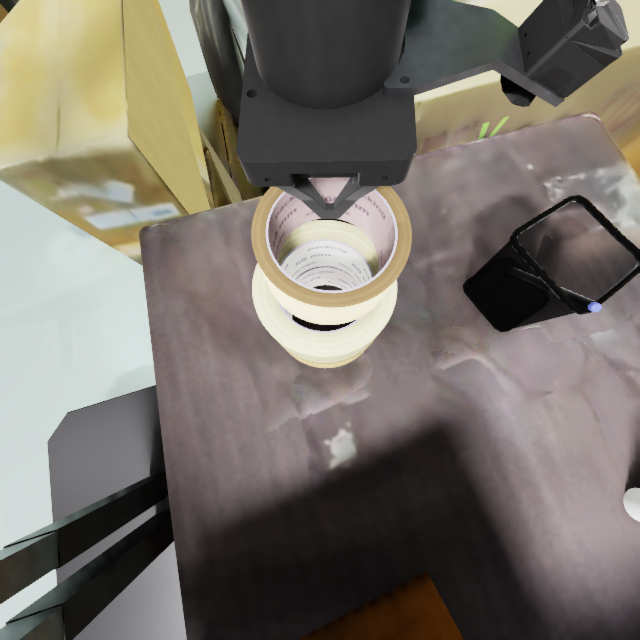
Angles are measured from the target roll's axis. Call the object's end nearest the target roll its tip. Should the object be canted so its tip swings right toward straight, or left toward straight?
Right
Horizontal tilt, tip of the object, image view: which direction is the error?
Left
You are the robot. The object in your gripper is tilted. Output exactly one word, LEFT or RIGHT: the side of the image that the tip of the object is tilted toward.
LEFT
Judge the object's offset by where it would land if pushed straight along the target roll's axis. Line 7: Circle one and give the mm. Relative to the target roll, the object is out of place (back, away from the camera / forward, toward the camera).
Back, away from the camera, 13.9 mm
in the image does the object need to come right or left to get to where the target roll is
left
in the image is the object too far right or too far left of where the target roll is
too far right
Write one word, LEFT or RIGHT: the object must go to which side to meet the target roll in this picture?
LEFT
